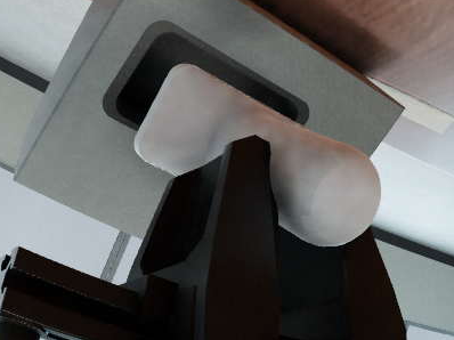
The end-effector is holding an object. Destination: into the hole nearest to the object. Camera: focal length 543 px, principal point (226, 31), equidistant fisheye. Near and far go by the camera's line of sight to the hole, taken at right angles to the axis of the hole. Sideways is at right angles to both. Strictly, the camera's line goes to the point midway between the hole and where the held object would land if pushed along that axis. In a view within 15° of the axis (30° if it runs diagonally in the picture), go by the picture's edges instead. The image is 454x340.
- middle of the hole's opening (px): (210, 110)
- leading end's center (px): (229, 143)
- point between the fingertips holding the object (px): (272, 171)
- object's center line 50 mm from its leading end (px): (342, 200)
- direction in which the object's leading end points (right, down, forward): [-0.40, -0.03, 0.92]
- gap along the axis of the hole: 19.1 mm
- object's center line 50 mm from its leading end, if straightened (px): (293, 265)
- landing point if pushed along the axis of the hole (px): (214, 114)
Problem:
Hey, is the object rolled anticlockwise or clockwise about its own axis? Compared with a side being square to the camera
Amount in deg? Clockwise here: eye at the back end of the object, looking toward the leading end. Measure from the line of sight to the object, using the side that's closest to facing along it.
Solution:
anticlockwise, 0.7°
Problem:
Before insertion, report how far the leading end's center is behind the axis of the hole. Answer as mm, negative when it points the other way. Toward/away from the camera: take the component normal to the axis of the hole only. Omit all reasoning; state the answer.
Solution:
1.8
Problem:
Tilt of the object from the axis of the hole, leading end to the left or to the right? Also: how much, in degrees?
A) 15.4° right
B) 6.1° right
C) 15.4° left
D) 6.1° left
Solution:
C
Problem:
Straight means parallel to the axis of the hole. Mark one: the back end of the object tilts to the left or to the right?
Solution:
right
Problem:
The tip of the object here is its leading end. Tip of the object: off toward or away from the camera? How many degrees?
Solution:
Away, 8.0°
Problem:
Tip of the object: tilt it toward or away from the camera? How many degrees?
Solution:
Toward, 8.0°
